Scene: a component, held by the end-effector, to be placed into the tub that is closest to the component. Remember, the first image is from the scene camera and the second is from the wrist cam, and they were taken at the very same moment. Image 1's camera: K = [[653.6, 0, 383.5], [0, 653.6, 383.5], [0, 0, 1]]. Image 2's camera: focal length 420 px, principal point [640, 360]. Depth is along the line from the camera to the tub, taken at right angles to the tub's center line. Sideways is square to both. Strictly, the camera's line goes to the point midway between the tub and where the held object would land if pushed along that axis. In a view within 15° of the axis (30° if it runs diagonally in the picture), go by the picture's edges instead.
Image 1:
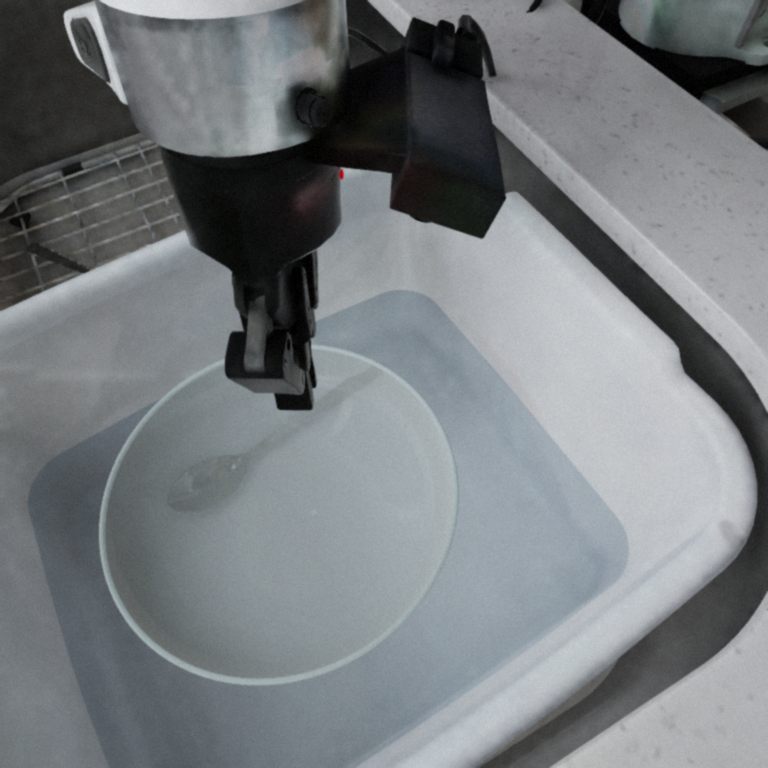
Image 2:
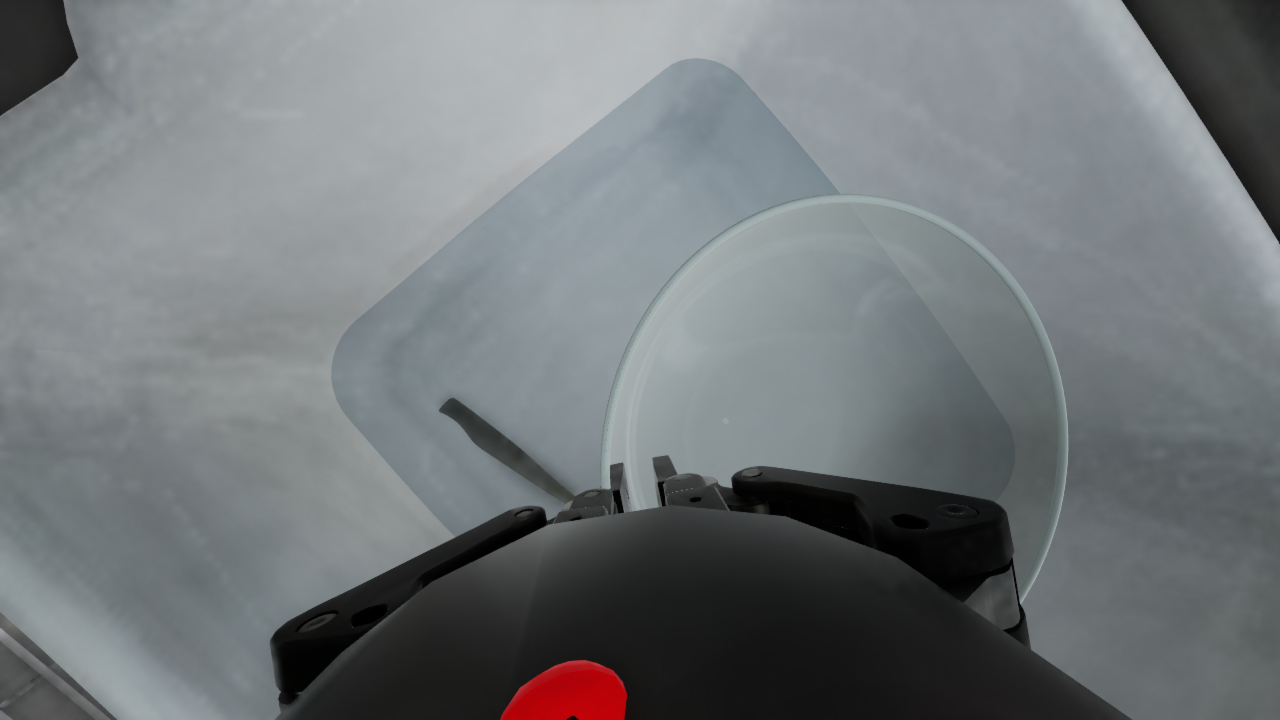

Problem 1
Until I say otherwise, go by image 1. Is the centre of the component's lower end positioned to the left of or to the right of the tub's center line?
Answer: Left
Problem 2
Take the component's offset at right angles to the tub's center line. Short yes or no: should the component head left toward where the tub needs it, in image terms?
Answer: No
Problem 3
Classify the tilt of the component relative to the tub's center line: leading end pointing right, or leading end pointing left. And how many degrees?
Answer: Right, 1°
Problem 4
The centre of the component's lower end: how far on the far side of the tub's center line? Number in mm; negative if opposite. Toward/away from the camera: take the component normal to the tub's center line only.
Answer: -12
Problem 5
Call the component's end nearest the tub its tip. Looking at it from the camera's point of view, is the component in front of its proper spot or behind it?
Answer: front
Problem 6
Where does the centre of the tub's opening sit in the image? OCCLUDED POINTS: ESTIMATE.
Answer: [311, 510]
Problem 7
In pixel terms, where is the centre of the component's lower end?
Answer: [301, 533]
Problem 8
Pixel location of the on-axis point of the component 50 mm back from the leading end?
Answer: [284, 501]
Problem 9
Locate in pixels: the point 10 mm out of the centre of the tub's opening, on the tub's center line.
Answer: [308, 503]
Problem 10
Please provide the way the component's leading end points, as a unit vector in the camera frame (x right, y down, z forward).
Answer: [0.07, 0.53, 0.84]
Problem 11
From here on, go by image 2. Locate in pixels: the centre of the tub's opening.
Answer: [736, 422]
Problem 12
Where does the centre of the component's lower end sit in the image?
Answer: [769, 425]
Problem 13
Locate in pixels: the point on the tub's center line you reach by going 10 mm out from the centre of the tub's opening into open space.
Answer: [744, 425]
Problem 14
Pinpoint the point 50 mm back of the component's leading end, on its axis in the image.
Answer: [832, 446]
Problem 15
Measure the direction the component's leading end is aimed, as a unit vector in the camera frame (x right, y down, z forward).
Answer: [-0.19, -0.01, 0.98]
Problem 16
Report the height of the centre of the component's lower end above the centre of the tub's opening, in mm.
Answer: 3 mm
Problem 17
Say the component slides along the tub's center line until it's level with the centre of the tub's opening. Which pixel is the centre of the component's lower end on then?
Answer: [766, 424]
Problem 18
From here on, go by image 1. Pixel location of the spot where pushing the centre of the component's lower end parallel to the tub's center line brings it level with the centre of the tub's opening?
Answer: [302, 535]
